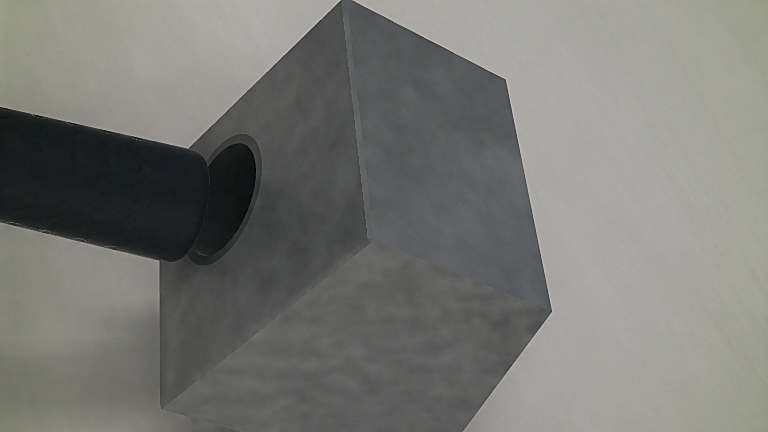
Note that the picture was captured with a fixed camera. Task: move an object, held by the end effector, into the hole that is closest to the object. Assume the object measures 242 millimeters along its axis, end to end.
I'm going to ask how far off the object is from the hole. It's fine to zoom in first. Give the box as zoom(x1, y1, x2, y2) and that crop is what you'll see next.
zoom(0, 42, 390, 432)
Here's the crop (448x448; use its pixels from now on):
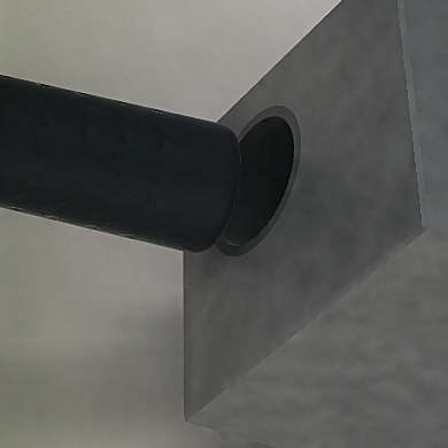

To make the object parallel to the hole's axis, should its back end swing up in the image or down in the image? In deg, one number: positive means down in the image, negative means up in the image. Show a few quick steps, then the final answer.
Leading end at (217, 191)
30 mm back along its center line: (45, 151)
If it were straight, that would be at (58, 130)
The difference has a component of 24.1 px down in the image
At about 6.27 px/mm, that's 24.1 / 6.27 = 3.8 mm
Its back end leans asin(3.8 / 30) = 7° that way, so its leading end points up in the image
=> -7

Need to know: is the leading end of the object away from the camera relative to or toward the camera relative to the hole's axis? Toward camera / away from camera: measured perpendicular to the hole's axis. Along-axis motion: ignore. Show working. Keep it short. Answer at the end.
Leading end at (217, 191), hole at (254, 180)
Gap along the axis ≈ 5.0 mm
Pushed straight in, it lands at (242, 200)
Its miss has a component of 3.5 px away from the camera
Scale that way ≈ 2.71 px/mm
Offset = 3.5 / 2.71 = 1.3 mm
=> Away

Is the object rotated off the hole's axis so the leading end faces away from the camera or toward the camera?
Toward
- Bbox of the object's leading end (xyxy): [192, 127, 245, 255]
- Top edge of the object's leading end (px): (234, 127)
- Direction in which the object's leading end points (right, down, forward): [0.86, 0.21, 0.46]
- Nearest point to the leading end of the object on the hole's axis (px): (229, 171)
